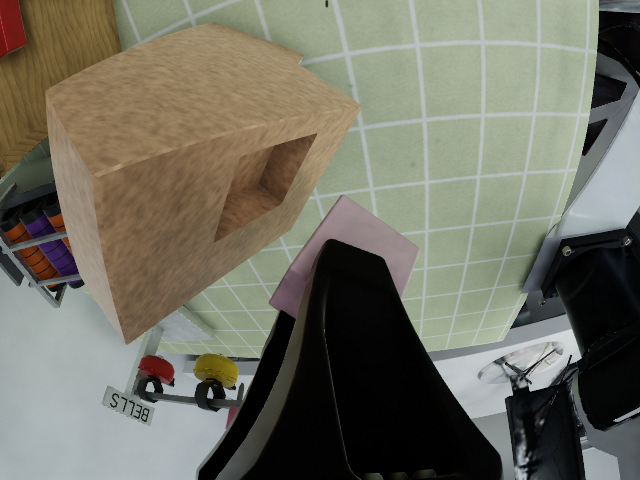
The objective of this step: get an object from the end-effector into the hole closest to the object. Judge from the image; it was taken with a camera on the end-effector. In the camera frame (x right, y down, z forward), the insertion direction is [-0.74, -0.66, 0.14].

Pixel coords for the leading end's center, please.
(303, 250)

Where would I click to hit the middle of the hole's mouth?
(265, 186)

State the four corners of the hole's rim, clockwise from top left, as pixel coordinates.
(239, 156), (318, 132), (281, 204), (212, 243)

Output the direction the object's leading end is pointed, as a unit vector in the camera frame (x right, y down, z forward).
[-0.82, -0.57, 0.00]

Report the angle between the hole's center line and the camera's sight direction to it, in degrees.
67 deg

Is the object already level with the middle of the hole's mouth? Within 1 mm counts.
No

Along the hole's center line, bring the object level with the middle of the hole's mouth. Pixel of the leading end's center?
(254, 206)

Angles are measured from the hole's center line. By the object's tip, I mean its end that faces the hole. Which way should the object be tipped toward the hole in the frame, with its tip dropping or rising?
rising

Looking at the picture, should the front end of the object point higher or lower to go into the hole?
higher

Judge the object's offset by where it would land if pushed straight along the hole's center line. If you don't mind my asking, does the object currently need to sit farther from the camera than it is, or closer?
closer

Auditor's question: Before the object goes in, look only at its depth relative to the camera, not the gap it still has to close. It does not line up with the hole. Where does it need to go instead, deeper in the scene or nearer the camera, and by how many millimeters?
Nearer the camera, 5.2 mm

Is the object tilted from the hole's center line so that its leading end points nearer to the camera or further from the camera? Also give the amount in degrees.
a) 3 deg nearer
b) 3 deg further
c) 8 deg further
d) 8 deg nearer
d

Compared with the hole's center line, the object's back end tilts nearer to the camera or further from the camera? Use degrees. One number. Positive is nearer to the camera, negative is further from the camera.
-8

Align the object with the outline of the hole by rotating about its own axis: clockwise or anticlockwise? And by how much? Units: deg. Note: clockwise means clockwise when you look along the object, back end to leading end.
Clockwise, 13 deg
